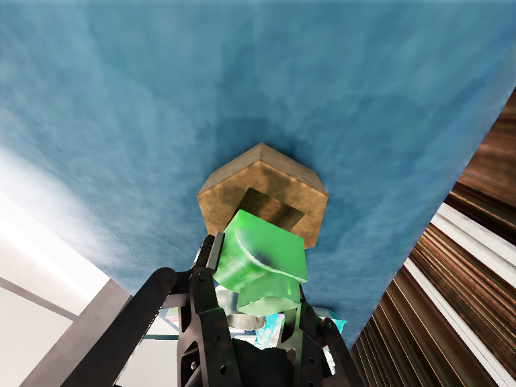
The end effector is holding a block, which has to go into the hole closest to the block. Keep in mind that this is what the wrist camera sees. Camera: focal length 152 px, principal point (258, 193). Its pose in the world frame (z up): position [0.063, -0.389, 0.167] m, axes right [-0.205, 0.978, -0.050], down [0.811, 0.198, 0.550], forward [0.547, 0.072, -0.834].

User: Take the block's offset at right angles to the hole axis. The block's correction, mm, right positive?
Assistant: 6.0 mm
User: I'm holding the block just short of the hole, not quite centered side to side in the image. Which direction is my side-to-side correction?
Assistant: Rightward.
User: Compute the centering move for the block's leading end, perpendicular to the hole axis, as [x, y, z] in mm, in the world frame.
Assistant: [-3.9, 5.5, 0.0]
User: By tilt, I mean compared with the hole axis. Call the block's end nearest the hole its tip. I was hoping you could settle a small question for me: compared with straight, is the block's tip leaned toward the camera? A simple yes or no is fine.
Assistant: Yes
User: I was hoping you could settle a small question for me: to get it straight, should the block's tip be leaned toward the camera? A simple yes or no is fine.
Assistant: No
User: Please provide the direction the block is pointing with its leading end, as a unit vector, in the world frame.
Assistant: [-0.13, 0.03, -0.99]
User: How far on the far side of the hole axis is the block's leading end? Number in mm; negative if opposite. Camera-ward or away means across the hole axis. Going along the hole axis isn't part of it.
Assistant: 3.0
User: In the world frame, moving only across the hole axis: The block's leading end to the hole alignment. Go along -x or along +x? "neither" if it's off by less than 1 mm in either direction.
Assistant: -x
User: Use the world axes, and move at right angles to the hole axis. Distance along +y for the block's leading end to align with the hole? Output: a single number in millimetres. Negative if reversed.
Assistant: 5.5
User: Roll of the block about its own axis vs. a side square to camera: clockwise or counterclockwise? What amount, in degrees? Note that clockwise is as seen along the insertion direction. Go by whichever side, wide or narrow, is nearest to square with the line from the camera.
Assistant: 24.9 deg clockwise
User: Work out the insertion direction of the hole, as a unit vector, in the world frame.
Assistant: [0.00, 0.00, -1.00]
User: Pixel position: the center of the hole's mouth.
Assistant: (261, 223)
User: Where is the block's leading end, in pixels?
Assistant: (254, 241)
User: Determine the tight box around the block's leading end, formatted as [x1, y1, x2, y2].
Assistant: [212, 207, 303, 264]
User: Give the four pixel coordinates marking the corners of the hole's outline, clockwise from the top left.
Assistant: (249, 186), (306, 213), (270, 250), (222, 232)
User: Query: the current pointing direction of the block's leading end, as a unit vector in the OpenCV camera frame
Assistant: [0.11, -0.64, 0.76]
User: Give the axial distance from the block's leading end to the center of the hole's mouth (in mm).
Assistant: 21.6
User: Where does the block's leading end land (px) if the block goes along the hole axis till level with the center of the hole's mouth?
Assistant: (255, 225)
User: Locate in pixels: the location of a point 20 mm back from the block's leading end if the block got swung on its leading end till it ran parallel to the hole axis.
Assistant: (252, 260)
